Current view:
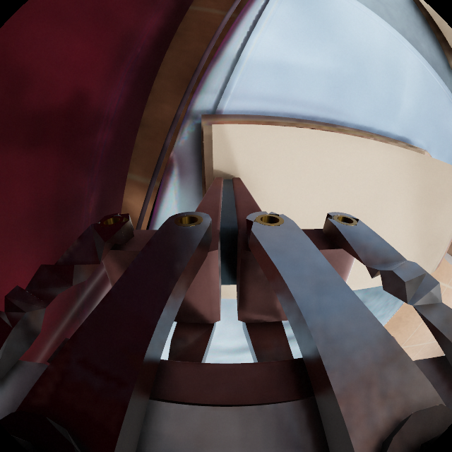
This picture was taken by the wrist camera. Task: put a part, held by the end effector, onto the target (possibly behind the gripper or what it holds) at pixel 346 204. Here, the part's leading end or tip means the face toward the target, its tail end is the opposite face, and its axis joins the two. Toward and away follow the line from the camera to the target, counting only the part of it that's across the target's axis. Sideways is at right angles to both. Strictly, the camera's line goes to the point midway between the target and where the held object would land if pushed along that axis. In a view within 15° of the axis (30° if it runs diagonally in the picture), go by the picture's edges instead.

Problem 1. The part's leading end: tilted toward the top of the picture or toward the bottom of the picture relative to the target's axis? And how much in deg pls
Up, 8°
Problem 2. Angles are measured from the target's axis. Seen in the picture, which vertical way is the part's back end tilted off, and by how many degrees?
Down, 8°
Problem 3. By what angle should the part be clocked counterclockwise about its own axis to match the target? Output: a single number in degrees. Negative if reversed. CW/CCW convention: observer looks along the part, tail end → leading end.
1
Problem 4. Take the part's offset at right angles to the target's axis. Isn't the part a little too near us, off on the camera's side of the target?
No
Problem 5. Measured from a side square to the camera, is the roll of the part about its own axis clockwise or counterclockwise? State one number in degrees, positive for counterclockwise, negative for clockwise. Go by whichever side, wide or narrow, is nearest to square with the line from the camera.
28
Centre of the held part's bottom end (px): [387, 230]
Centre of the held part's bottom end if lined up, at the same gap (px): [373, 220]
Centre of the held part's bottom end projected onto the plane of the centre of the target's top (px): [360, 213]
